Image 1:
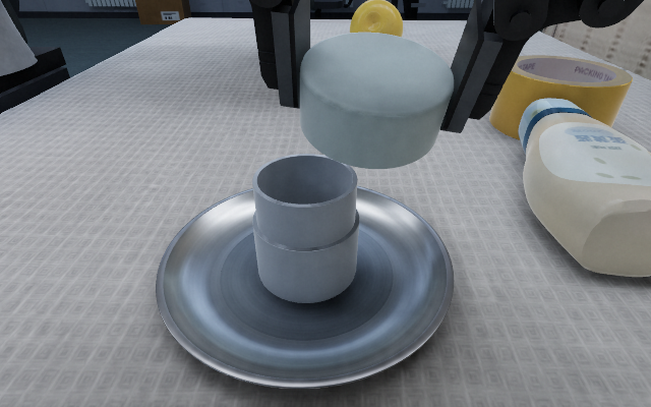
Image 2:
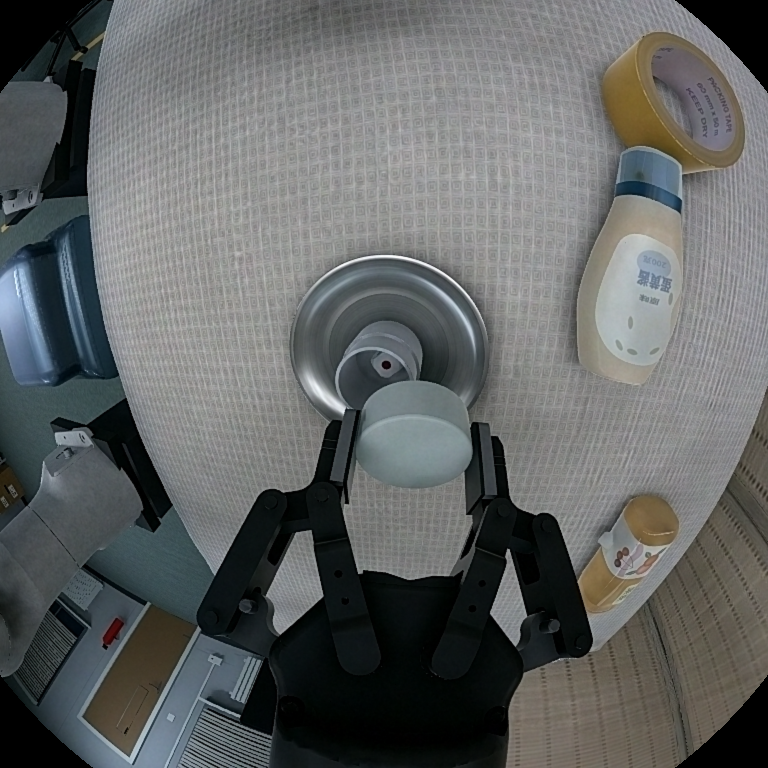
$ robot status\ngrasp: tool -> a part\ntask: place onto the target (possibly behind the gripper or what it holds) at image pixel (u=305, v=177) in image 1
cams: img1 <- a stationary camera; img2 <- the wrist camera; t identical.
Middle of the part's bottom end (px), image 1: (368, 121)
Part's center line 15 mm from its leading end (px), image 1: (374, 86)
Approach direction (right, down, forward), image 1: [-0.01, 0.83, 0.56]
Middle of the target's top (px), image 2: (373, 385)
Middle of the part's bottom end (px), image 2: (414, 421)
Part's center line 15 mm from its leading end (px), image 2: (414, 445)
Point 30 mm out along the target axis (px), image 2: (362, 411)
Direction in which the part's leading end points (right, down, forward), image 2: [0.09, -0.64, 0.76]
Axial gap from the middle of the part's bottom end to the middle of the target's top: 28.1 mm
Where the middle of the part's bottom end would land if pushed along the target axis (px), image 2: (418, 395)
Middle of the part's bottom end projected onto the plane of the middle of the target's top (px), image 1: (363, 185)
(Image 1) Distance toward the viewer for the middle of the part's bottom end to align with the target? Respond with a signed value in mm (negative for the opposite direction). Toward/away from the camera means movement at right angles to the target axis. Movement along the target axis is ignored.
-5.7
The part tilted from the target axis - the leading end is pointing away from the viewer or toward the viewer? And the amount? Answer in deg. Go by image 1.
15° away
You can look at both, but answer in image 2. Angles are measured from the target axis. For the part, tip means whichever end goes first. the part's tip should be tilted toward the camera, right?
no
